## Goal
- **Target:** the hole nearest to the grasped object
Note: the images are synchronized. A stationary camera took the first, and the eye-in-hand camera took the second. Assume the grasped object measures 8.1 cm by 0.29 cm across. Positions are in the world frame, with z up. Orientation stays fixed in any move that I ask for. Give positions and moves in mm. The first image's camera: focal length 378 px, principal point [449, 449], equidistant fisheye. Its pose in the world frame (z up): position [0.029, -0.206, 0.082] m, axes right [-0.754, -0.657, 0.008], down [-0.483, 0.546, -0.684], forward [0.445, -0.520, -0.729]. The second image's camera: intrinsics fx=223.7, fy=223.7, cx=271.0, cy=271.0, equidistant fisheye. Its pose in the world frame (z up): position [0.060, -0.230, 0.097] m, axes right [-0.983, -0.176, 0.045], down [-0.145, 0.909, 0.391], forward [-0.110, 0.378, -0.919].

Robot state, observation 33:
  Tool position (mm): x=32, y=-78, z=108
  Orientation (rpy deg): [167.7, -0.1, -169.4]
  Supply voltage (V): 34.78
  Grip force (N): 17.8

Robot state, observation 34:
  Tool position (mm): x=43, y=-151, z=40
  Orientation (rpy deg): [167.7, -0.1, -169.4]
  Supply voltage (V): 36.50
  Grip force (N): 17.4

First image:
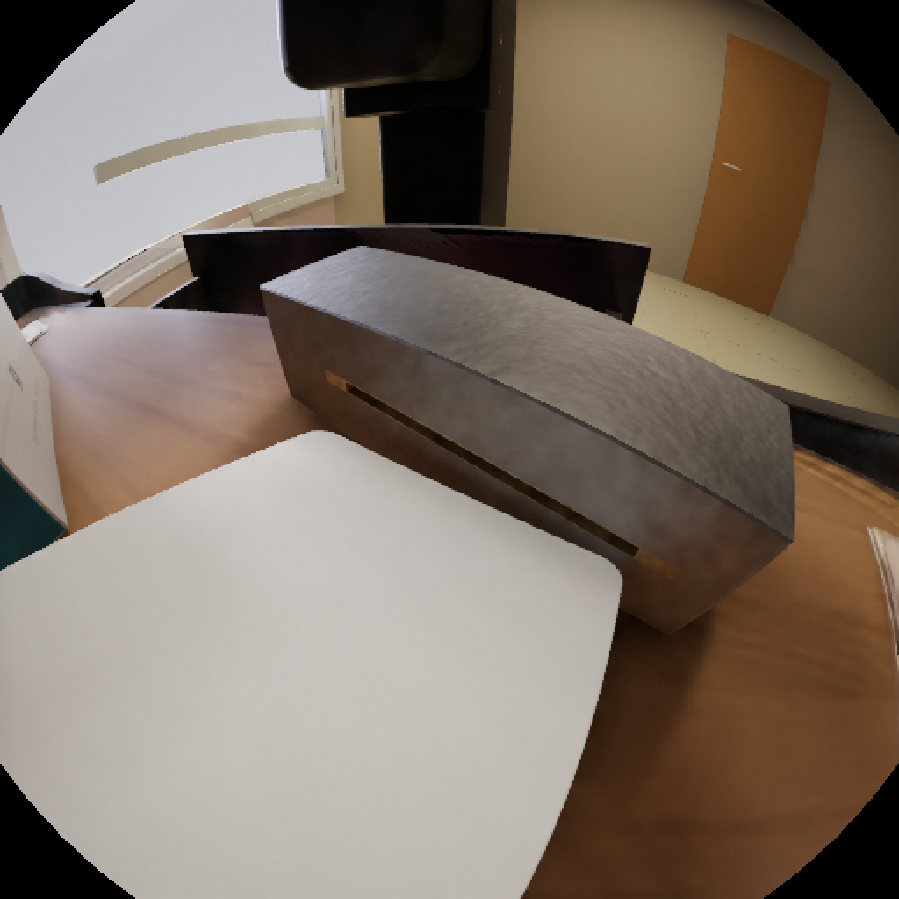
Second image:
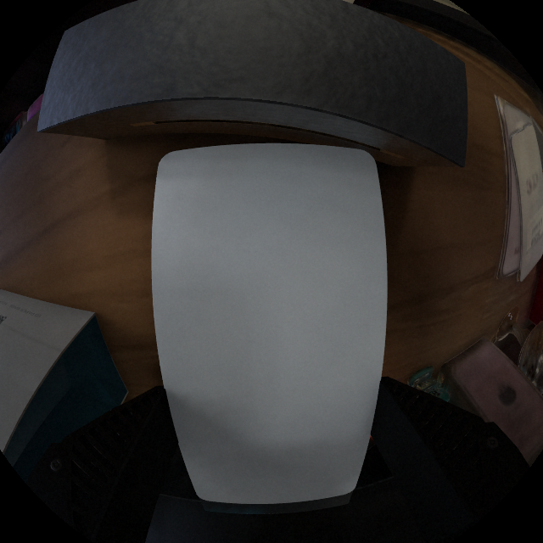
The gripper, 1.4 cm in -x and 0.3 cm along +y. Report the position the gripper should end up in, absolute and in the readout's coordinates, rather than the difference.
x=29, y=-148, z=40
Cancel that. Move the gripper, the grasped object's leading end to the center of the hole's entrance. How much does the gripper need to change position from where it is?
x=1, y=-6, z=7
